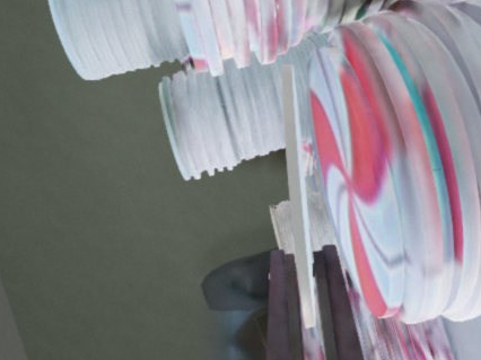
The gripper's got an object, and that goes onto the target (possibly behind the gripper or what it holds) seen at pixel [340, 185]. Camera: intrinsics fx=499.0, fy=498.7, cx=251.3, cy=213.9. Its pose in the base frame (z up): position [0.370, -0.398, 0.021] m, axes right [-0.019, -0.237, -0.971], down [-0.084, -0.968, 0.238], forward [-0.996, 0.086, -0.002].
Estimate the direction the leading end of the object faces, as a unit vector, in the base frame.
[0.11, -0.16, -0.98]
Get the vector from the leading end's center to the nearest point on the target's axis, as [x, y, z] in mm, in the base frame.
[7.7, 0.0, 0.0]
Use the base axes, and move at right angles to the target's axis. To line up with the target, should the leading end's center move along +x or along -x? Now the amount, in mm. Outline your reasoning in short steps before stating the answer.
Move toward the bottom of the picture ≈ -0.8 mm, along [-0.10, -1.00, 0.00]
Move to the far side ≈ -7.7 mm, along [-1.00, 0.10, 0.00]
x: -0.8 × -0.1 + -7.7 × -1.0 = 7.8 mm
So: 7.8 mm +x
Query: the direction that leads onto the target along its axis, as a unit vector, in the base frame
[0.00, 0.00, -1.00]
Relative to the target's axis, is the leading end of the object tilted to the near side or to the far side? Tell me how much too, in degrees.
8 degrees to the near side
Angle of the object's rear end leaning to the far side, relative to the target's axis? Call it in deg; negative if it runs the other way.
8
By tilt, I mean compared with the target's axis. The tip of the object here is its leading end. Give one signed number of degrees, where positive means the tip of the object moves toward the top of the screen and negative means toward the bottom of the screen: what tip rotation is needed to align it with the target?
9
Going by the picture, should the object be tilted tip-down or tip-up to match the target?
tip-up
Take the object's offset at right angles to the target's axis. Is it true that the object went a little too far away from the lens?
Yes
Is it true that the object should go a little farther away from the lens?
No
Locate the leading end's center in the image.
(304,196)
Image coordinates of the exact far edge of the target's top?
(321,190)
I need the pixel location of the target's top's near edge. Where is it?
(374,176)
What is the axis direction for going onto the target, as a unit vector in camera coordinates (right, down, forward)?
[0.97, -0.24, 0.00]
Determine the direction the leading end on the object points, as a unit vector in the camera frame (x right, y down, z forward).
[0.99, -0.09, -0.13]
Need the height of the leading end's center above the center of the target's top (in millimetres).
13.0
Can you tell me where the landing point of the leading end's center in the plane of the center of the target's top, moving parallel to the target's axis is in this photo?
(337,188)
